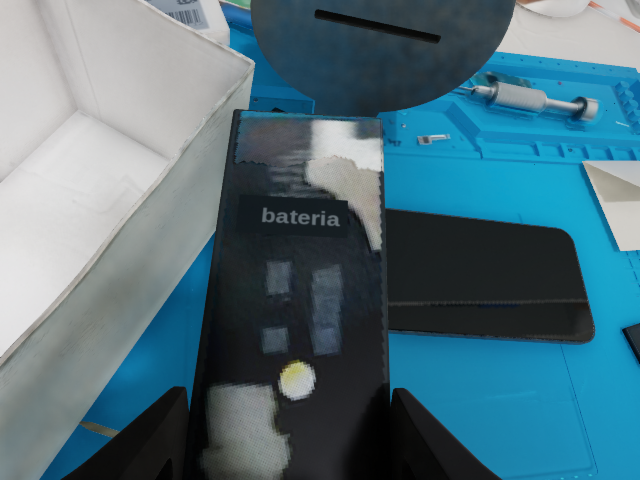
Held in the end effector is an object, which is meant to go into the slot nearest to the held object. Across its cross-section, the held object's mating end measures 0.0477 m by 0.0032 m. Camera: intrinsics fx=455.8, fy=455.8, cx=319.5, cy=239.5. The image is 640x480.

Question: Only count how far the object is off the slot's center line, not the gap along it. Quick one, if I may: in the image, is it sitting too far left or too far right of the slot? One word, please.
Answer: left
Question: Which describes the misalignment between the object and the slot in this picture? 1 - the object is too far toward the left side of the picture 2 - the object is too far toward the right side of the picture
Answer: 1
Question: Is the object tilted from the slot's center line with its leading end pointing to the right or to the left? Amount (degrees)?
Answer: 0.6° left
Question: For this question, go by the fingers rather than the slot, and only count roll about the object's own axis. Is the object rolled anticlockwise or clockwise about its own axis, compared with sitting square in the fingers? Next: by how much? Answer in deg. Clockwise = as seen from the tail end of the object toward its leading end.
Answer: 0.7° clockwise
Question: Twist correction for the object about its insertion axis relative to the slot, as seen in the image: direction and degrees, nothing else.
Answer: clockwise 8.2°
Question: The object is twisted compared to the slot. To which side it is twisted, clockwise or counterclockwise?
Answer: Counterclockwise
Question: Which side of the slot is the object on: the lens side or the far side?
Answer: the lens side
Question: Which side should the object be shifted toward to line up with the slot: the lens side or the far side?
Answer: the far side
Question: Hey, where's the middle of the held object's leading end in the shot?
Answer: x=308, y=114
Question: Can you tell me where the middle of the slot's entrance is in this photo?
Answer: x=378, y=27
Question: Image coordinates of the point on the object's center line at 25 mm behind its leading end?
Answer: x=304, y=181
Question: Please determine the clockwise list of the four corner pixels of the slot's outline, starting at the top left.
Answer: x=315, y=8, x=442, y=36, x=437, y=44, x=313, y=17
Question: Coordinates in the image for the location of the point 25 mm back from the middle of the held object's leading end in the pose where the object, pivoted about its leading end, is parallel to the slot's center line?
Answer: x=303, y=181
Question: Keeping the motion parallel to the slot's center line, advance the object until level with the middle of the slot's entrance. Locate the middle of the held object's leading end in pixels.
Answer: x=316, y=15
